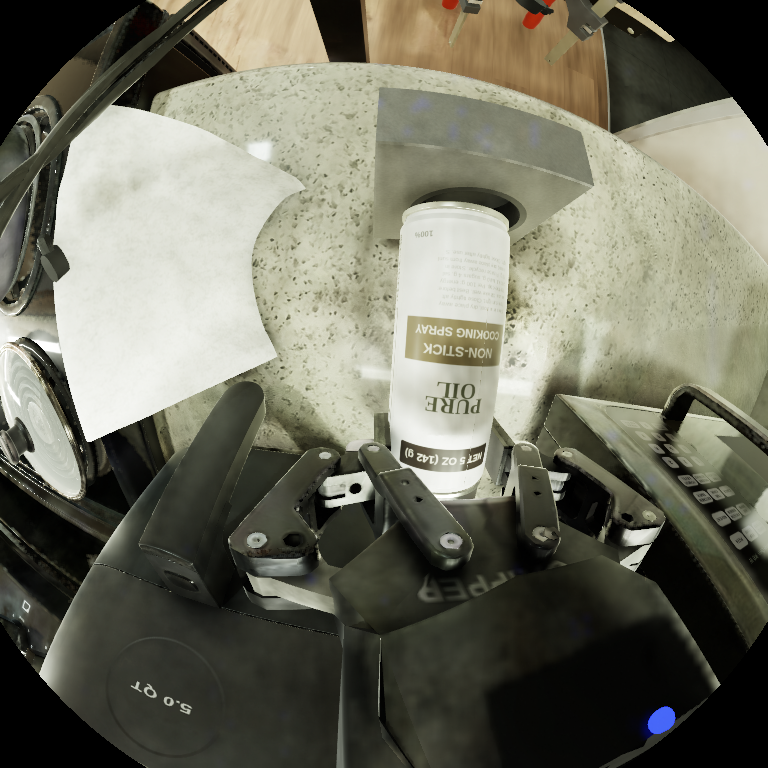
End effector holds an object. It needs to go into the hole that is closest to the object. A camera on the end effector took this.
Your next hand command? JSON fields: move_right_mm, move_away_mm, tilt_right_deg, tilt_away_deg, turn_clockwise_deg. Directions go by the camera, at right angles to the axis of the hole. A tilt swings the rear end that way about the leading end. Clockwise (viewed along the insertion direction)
{"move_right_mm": 5.9, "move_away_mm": 7.0, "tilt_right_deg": 3, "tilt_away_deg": -6, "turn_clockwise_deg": 0}
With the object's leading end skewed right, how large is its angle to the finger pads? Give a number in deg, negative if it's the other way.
1.3
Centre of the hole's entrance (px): (467, 216)
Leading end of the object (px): (455, 220)
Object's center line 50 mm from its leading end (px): (449, 321)
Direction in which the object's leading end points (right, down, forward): [0.06, -0.97, -0.22]
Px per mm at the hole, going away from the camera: 0.8
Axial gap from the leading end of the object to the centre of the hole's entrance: 6 mm
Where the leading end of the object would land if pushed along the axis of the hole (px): (455, 210)
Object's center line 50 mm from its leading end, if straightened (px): (455, 321)
